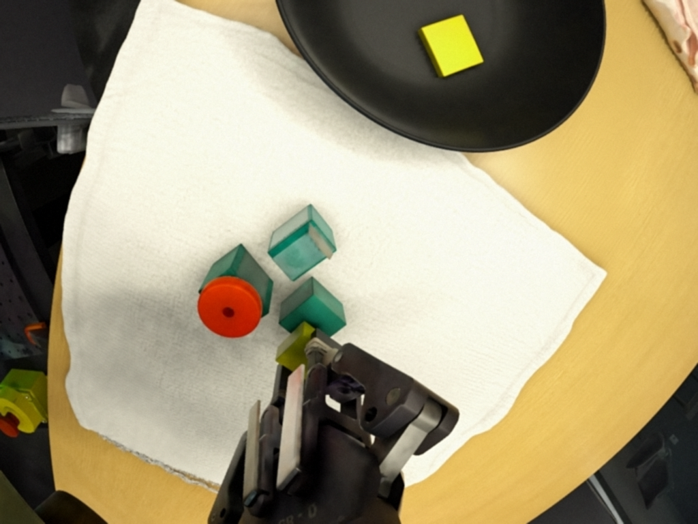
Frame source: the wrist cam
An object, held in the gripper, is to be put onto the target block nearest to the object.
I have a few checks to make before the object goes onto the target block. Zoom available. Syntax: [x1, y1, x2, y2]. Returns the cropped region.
[230, 280, 370, 420]
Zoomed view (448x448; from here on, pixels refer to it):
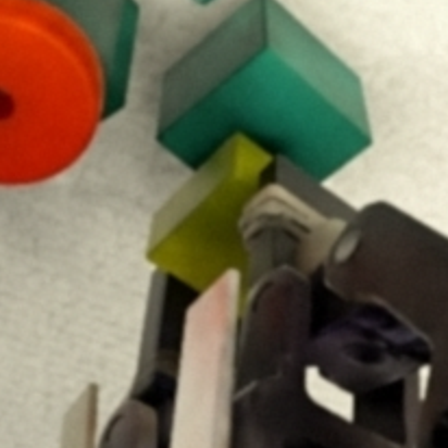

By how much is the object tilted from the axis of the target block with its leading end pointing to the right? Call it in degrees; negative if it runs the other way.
3

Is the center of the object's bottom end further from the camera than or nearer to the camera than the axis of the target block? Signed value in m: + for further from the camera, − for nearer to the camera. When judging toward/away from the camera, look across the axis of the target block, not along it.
0.0112

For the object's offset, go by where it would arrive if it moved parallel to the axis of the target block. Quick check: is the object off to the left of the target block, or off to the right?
It's off to the left.

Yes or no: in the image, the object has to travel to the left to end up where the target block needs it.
No

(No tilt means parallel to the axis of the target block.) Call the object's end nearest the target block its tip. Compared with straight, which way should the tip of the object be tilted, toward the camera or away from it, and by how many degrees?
Toward the camera, 4°

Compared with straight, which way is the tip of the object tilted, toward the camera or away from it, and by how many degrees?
Away from the camera, 4°

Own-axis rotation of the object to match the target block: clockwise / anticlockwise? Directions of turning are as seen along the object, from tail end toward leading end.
clockwise

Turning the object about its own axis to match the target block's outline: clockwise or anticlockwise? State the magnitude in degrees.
clockwise, 5°

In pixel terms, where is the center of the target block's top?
[265, 143]

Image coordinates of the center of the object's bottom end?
[251, 215]

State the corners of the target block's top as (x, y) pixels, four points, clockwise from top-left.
[152, 140], [266, 46], [376, 144], [264, 230]

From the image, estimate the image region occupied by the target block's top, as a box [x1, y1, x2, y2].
[152, 46, 376, 230]

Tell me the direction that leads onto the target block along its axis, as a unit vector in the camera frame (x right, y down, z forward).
[-0.12, -0.42, 0.90]

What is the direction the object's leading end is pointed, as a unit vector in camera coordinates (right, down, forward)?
[-0.08, -0.35, 0.93]

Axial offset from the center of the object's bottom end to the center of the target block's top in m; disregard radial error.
0.0087 m

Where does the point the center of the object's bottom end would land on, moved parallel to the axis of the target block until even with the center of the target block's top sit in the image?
[250, 189]

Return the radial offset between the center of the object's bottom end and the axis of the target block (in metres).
0.0117 m
